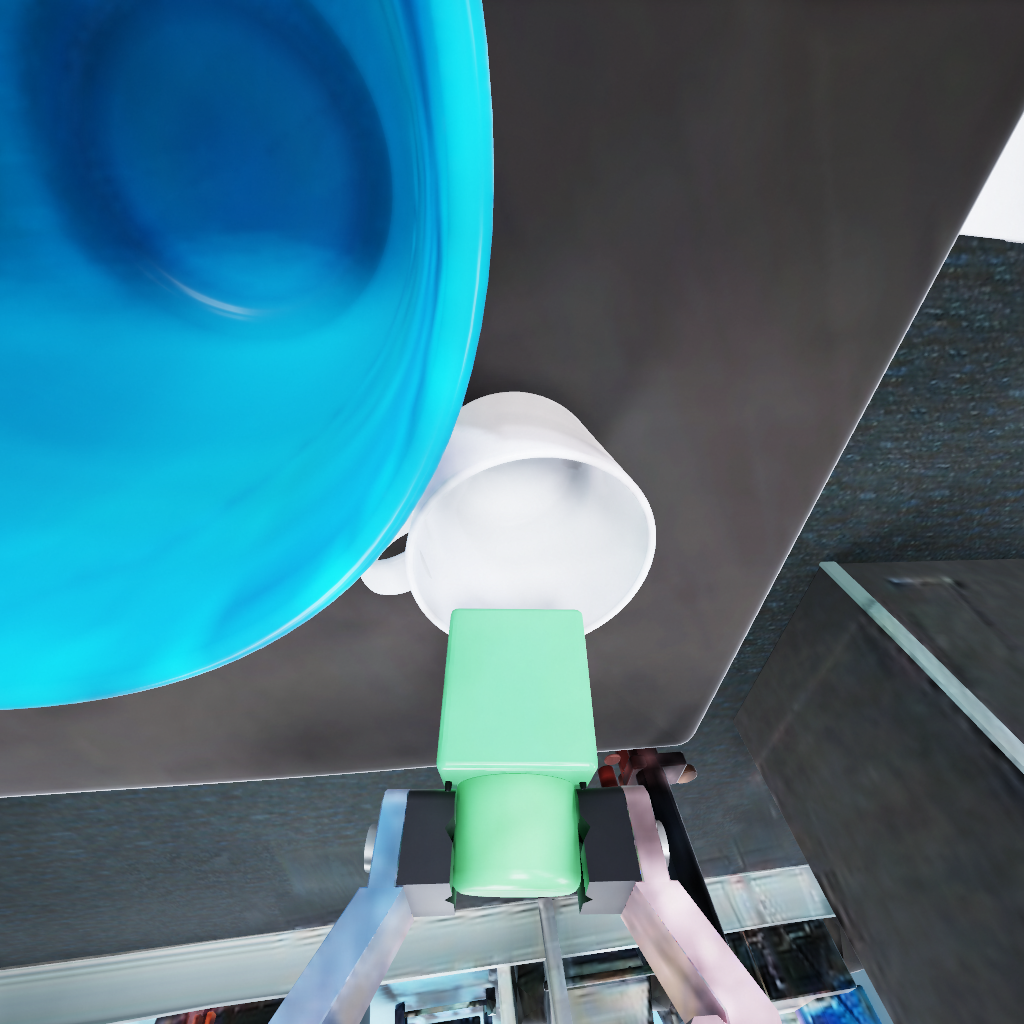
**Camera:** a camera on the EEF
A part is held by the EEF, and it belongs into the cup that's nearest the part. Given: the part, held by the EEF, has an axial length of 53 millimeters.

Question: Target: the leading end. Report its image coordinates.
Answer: x=515, y=637
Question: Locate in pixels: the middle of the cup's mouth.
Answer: x=532, y=563
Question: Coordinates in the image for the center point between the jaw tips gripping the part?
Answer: x=514, y=798
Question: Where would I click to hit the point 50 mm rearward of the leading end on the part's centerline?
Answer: x=515, y=874
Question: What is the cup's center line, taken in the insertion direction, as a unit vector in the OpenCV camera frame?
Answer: [-0.13, -0.57, 0.82]
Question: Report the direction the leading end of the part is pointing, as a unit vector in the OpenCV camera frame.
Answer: [0.00, -0.76, 0.66]
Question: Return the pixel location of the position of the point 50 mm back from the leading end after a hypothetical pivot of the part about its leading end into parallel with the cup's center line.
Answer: x=552, y=854
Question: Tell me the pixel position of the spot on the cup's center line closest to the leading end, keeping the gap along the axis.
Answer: x=535, y=578
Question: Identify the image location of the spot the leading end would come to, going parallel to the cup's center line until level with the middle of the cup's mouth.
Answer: x=512, y=621
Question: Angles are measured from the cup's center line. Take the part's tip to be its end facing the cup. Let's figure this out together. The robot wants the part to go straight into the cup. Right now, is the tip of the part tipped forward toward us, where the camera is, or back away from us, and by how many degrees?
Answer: Forward toward us, 13 degrees.
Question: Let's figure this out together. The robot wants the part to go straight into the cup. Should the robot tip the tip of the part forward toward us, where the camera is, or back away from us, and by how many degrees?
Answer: Back away from us, 13 degrees.
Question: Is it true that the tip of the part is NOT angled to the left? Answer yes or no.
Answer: yes
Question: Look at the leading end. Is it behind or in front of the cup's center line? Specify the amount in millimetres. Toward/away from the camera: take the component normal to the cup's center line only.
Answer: behind, 19.1 mm
